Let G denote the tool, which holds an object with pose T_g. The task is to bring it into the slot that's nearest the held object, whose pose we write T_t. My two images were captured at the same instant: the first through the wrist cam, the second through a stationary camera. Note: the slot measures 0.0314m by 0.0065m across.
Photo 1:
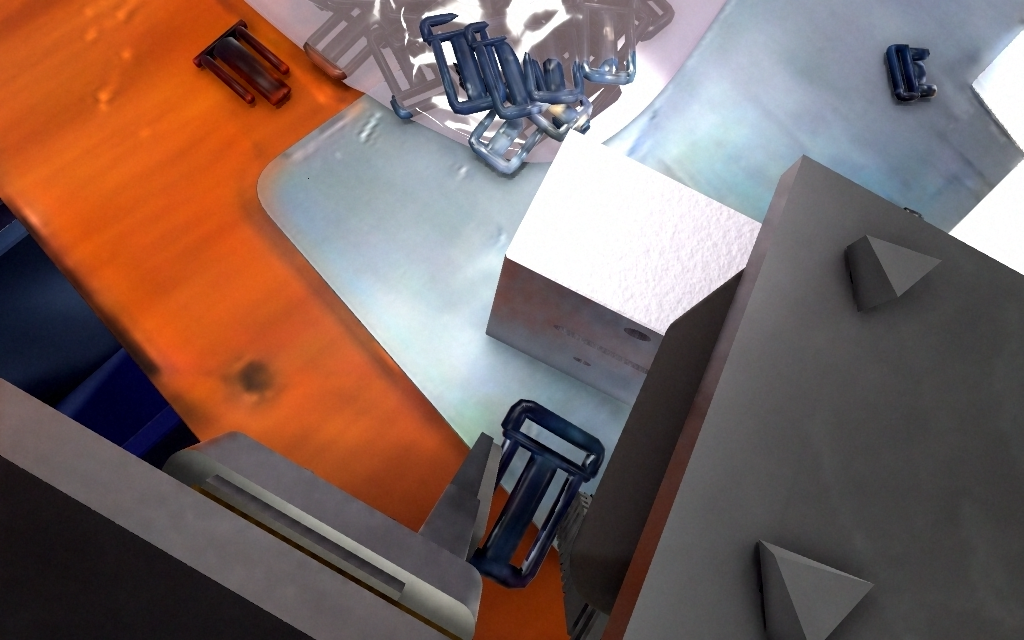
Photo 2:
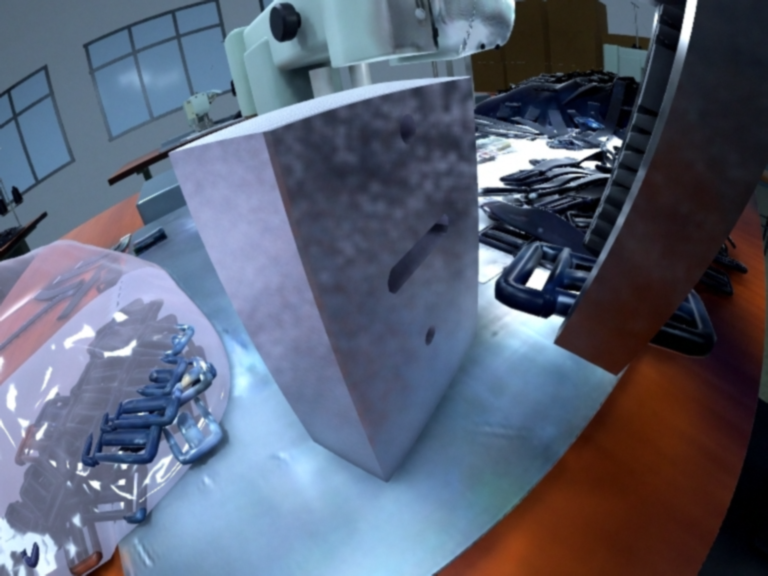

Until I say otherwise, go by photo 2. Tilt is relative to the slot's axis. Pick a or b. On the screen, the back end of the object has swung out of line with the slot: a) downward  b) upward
a
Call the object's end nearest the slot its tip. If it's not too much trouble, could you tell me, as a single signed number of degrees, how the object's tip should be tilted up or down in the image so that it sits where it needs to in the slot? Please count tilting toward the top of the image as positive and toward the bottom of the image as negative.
-2°
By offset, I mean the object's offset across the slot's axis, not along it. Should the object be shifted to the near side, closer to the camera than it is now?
No
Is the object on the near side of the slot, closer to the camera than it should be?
Yes
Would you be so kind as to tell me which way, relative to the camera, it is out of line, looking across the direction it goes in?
Toward the camera
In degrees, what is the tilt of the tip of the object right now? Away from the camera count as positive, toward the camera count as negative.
+2°
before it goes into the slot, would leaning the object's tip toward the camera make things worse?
no
